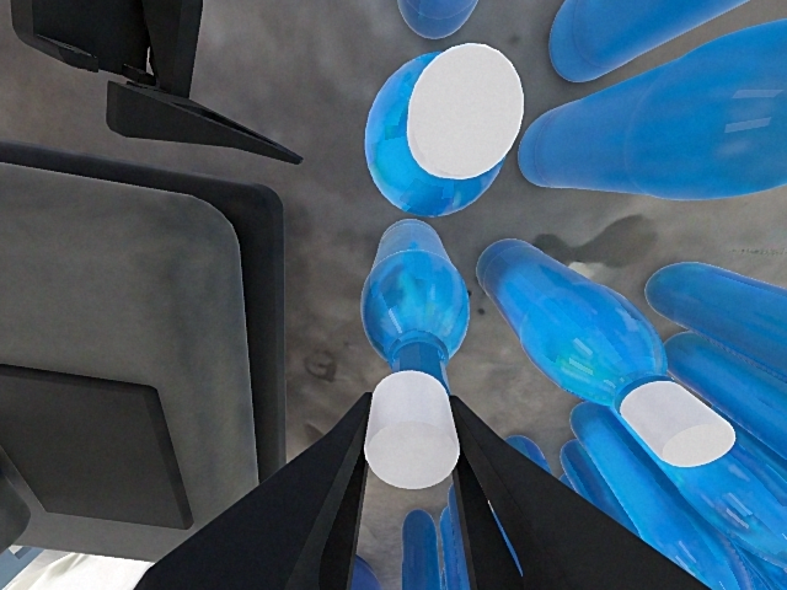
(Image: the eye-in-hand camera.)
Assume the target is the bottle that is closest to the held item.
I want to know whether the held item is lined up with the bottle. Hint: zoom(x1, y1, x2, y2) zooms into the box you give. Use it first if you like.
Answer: zoom(320, 330, 520, 530)
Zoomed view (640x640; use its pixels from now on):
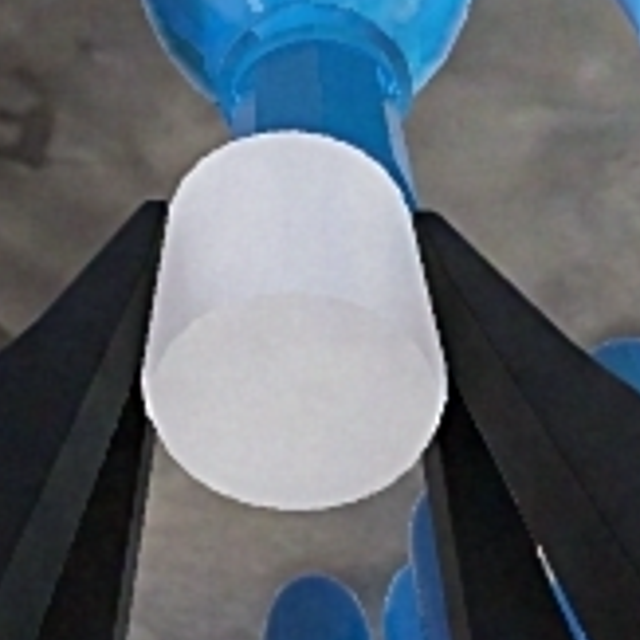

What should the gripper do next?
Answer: Swing the held item's tail end 6.2° further from the camera, pivoting on its leading end. Shift the held item 5 mm to the right and 3 mm further from the camera. Then guide it straight on.

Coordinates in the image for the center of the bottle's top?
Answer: [323, 208]

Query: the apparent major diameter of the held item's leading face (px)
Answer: 246

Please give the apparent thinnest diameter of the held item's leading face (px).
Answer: 201

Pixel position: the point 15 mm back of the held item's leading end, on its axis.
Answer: [291, 333]

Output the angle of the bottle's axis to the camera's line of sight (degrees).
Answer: 45.0

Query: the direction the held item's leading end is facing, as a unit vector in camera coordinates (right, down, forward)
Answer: [0.04, -0.32, 0.95]

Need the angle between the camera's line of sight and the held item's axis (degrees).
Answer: 40.5

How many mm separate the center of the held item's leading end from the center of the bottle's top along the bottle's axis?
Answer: 8 mm

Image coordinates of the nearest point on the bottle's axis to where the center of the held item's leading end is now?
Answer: [326, 254]
